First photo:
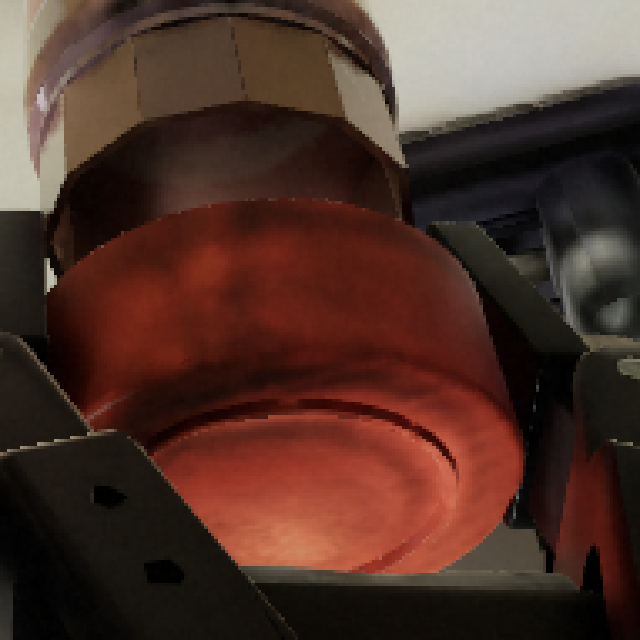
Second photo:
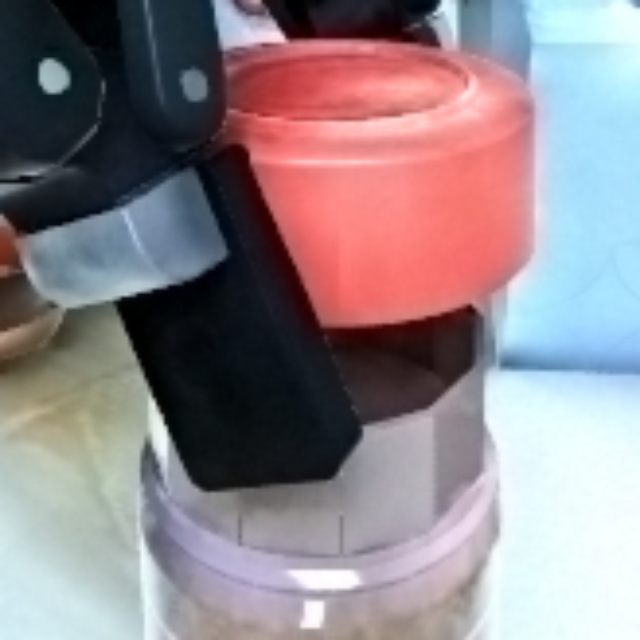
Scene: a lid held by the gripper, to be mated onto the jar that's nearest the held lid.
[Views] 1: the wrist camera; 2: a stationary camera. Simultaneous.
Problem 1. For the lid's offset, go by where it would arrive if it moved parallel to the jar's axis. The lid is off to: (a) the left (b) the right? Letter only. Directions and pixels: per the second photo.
b
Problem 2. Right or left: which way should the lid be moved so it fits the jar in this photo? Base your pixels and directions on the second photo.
left
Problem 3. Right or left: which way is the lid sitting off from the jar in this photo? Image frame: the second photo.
right
